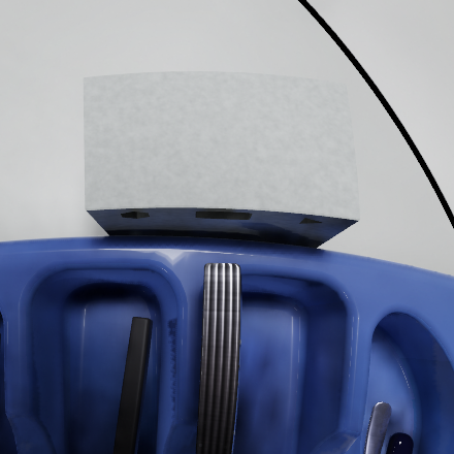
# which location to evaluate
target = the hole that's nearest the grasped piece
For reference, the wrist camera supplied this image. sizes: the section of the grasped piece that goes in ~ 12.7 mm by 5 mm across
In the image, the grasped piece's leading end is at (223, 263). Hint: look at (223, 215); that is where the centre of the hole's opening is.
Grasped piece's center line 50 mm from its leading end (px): (216, 415)
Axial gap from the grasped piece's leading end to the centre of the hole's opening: 16.8 mm
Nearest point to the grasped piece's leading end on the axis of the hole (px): (224, 264)
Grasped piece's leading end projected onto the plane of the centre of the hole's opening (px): (221, 214)
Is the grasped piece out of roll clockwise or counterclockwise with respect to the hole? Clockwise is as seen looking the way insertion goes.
Counterclockwise
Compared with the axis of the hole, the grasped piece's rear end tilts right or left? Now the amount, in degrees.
Left, 1°
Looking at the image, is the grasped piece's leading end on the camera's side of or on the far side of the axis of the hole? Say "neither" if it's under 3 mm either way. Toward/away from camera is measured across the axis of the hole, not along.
neither
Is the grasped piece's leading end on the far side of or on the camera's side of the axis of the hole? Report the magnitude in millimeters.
Camera's side, 2.0 mm
